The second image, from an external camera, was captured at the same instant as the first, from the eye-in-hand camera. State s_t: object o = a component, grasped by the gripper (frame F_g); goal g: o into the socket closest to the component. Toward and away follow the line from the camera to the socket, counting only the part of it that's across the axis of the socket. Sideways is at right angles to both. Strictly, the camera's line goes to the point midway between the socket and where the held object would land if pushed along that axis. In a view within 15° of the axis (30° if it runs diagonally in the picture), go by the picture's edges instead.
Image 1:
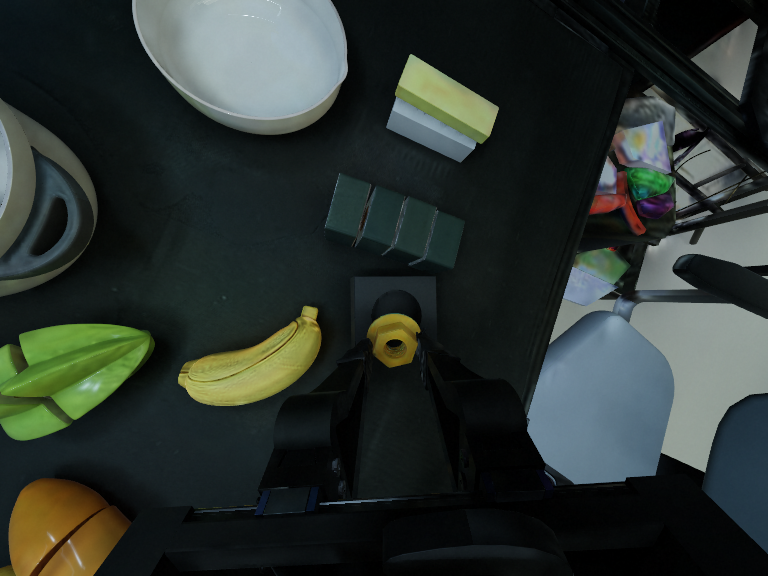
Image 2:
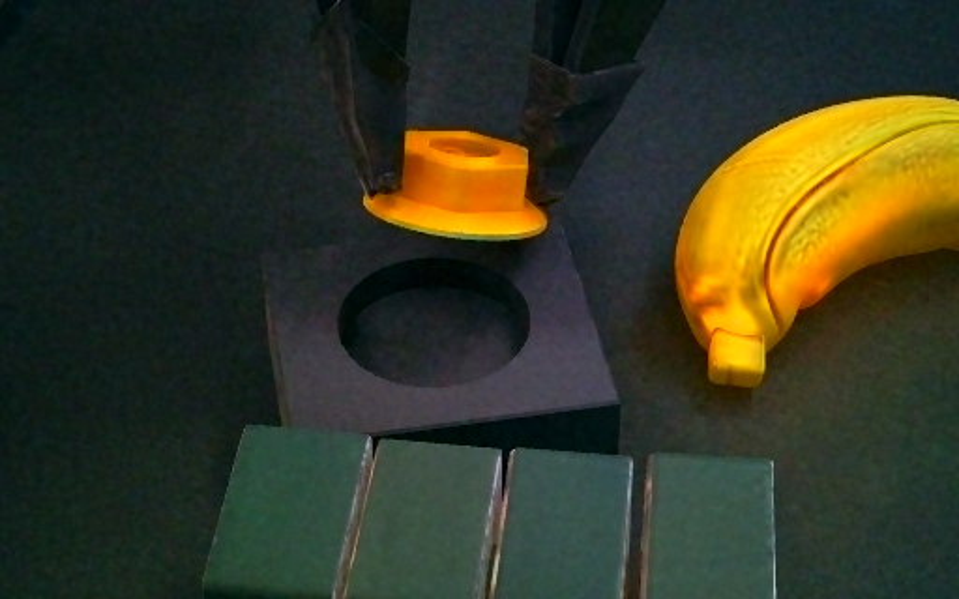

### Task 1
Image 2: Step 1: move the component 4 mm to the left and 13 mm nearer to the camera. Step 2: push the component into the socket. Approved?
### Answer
No. Swing the component's back end 8° to the left and 24° nearer to the camera, pivoting on its leading end. Then make that move, and guide it straight in.
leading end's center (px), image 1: (394, 337)
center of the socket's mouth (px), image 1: (397, 315)
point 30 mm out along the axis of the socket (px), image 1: (411, 319)
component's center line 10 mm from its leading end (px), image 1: (394, 346)
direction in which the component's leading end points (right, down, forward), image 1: [-0.01, -0.35, 0.94]
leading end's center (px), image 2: (455, 212)
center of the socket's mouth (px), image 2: (434, 320)
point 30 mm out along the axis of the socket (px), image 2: (430, 195)
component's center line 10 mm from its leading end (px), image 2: (462, 160)
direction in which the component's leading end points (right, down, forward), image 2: [-0.13, 0.94, 0.30]
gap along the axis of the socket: 15 mm
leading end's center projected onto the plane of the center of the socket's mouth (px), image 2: (456, 272)
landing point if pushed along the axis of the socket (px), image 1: (388, 334)
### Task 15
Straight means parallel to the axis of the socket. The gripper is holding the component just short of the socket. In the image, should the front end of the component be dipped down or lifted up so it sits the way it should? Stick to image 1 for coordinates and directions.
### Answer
down
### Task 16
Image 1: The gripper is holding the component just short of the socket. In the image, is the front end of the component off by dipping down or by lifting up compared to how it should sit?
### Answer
up
